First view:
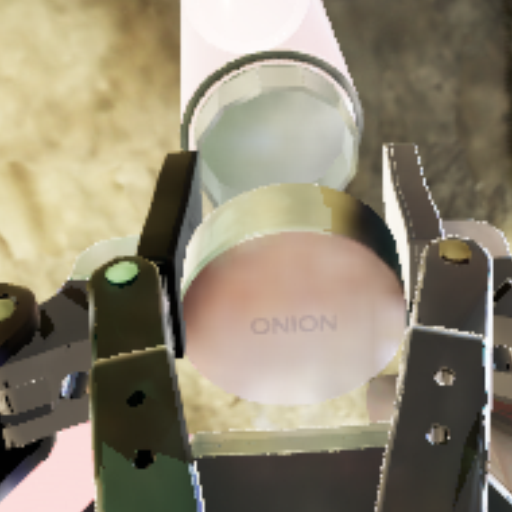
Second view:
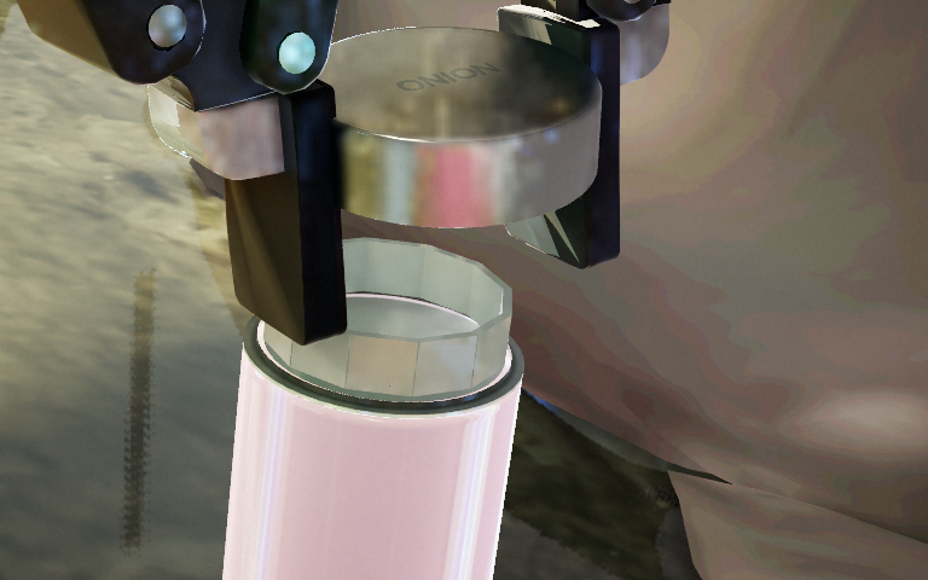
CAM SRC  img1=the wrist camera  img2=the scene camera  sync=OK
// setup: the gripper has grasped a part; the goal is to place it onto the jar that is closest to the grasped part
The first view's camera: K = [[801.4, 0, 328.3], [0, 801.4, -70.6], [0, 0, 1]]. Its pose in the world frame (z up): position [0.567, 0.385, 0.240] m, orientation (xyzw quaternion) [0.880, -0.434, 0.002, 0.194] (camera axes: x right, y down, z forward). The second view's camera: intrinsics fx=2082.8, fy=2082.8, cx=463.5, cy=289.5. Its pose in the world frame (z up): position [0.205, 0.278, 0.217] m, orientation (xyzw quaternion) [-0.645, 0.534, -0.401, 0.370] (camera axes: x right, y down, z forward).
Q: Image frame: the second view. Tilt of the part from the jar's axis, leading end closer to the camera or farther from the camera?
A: Farther
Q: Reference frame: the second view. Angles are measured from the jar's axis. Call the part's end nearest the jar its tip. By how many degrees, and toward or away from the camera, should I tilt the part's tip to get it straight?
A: 4 degrees, toward the camera.
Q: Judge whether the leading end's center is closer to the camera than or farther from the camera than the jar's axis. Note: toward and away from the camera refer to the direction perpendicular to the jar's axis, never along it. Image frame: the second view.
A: Closer
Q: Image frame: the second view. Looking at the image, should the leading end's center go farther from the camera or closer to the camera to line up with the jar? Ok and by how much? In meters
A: 0.0081 m farther
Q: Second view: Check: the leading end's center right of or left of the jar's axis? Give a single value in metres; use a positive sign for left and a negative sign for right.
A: -0.0054
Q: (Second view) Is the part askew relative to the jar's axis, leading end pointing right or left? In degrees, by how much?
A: 5° right
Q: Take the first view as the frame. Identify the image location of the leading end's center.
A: [292, 271]
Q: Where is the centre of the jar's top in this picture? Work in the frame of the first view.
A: [278, 158]
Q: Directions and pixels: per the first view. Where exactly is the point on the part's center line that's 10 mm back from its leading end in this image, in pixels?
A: [293, 311]
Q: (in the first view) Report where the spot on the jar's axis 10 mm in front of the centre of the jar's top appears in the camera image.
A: [283, 186]
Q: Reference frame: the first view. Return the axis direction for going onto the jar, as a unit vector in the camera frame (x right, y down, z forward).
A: [-0.17, -0.34, 0.92]
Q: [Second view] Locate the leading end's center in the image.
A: [445, 161]
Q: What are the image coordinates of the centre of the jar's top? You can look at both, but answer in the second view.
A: [392, 287]
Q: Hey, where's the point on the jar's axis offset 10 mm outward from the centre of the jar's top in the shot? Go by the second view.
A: [399, 226]
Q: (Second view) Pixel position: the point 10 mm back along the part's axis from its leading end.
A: [446, 96]
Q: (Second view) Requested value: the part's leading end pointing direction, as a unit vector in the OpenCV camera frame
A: [-0.03, 0.88, 0.47]
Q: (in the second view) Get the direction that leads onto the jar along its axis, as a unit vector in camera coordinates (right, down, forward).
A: [-0.12, 0.91, 0.40]
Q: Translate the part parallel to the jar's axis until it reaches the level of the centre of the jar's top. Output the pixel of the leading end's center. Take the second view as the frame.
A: [425, 313]
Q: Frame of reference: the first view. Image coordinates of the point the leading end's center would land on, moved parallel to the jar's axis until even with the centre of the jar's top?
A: [278, 194]
